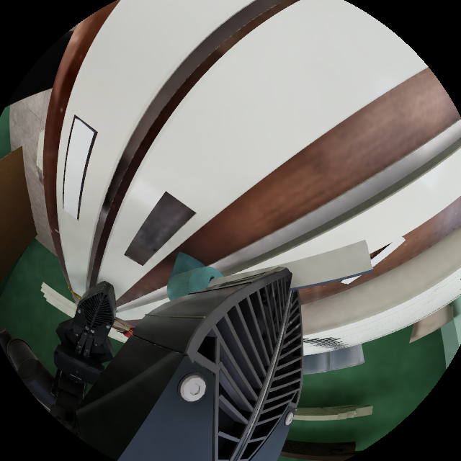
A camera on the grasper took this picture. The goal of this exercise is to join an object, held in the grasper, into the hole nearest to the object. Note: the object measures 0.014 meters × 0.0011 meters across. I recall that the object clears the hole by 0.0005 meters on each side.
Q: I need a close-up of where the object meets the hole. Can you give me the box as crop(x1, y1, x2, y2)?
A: crop(150, 230, 250, 330)
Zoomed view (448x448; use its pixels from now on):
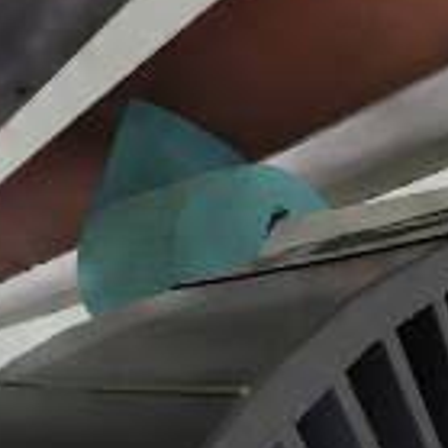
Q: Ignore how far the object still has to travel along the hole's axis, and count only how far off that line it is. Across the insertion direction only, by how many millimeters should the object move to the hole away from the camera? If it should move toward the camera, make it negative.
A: +5.0 mm
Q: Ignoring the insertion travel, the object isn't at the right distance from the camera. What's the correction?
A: Move it farther from the camera.
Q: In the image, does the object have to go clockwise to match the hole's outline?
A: No.
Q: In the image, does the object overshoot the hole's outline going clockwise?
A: Yes.
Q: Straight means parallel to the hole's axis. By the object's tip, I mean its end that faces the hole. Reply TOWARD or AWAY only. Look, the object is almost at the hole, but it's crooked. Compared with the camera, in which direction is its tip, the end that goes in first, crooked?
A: TOWARD
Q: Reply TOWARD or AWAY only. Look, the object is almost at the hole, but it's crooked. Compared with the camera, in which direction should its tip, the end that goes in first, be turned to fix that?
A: AWAY
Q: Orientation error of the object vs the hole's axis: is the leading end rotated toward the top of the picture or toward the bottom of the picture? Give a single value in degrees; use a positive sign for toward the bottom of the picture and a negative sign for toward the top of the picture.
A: 0
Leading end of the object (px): (252, 263)
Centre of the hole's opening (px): (265, 261)
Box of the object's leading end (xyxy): [218, 219, 283, 310]
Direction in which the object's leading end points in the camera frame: [-0.72, 0.31, 0.63]
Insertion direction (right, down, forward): [-0.62, 0.32, 0.72]
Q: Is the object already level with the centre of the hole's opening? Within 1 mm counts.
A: No
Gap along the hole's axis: 5.1 mm
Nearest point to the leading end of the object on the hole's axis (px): (287, 258)
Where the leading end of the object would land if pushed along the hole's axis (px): (231, 265)
